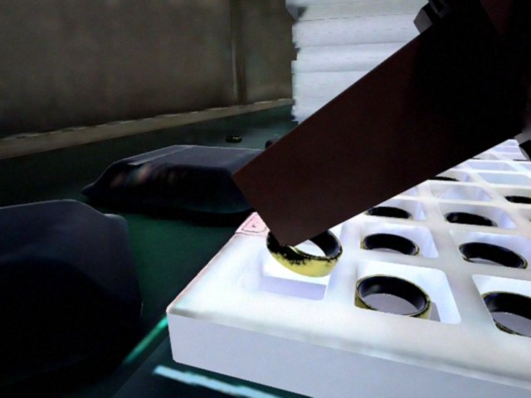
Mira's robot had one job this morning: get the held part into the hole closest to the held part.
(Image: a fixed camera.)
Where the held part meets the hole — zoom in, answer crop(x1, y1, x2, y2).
crop(170, 158, 410, 398)
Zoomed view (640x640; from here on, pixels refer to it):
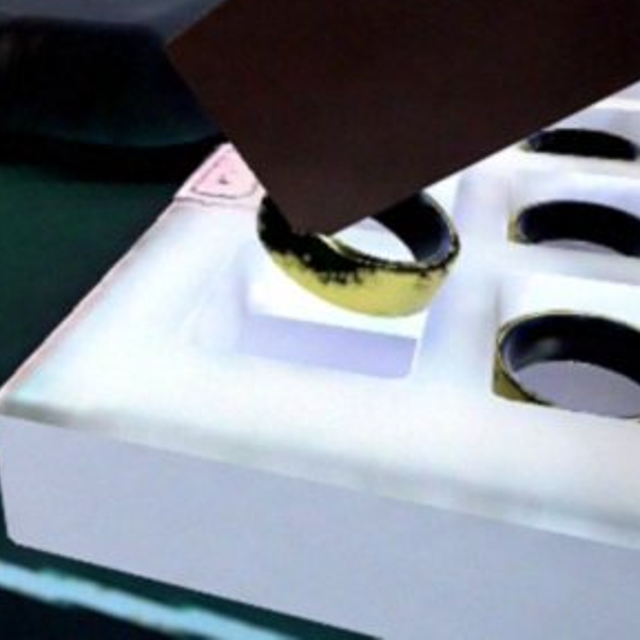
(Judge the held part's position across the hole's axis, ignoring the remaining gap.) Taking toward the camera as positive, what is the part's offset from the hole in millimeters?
3 mm
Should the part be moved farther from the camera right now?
Yes
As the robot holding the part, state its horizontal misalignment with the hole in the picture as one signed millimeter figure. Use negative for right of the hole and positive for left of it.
-4 mm
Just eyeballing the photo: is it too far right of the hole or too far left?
It's too far right.
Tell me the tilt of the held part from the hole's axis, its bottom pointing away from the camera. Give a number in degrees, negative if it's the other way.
6
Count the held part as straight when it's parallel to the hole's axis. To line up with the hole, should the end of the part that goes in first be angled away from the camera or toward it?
toward
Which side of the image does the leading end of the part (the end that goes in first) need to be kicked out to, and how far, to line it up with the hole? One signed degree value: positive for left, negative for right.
-21°
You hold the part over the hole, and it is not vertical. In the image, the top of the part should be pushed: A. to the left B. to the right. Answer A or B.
A
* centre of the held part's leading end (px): [345, 252]
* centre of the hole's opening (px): [316, 298]
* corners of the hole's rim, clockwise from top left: [247, 236], [437, 261], [408, 380], [175, 341]
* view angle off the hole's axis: 59°
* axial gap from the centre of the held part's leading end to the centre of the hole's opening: 0.008 m
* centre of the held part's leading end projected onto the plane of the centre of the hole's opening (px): [345, 311]
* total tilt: 22°
